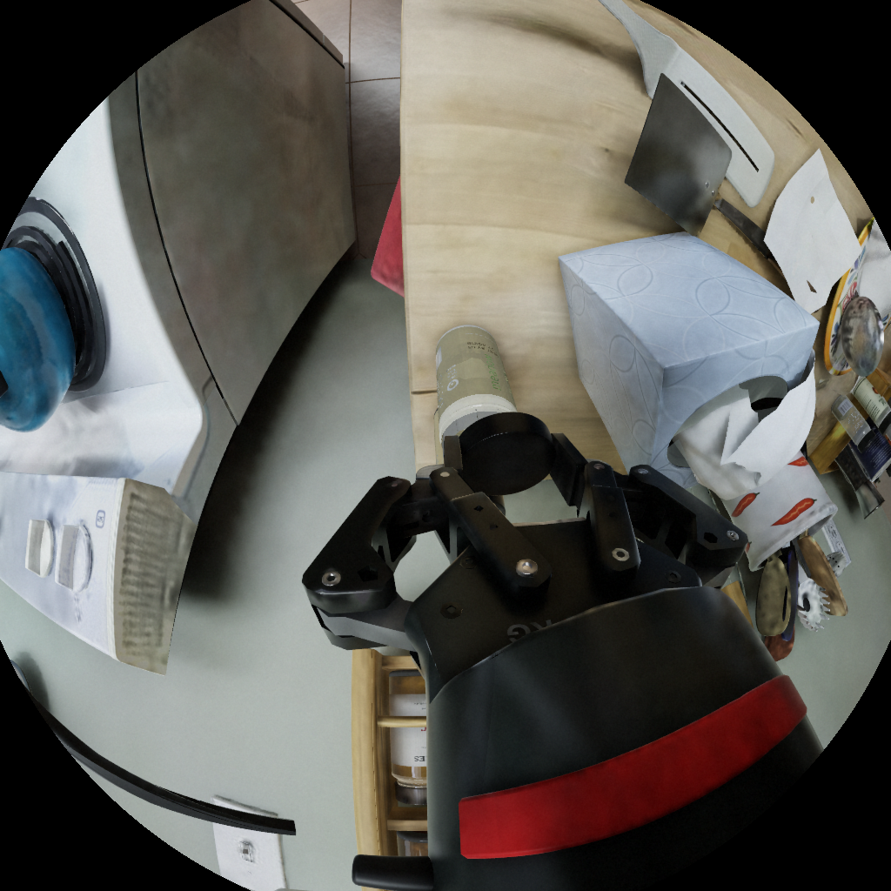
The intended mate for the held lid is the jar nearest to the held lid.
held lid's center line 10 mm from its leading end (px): (506, 462)

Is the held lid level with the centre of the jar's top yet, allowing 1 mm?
no

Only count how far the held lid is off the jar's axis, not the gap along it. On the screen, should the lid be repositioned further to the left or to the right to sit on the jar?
It should be repositioned further to the left.

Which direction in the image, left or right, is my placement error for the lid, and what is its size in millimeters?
Right, 10.6 mm

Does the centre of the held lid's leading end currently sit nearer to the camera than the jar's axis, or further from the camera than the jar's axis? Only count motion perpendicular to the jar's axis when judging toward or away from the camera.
nearer

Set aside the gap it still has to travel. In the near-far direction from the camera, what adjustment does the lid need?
Move it farther from the camera.
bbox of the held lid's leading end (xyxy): [454, 411, 550, 477]
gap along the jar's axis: 5.8 mm
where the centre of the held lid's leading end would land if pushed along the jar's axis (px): (501, 439)
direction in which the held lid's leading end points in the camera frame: [-0.06, -0.73, 0.68]

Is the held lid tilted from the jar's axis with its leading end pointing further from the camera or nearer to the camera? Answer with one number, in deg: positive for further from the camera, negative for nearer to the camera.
1
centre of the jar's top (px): (483, 450)

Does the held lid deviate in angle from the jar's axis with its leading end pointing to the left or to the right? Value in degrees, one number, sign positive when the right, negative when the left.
-1
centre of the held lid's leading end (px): (503, 448)

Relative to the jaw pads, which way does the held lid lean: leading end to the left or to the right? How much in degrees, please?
1 deg left
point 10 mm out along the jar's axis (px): (485, 465)
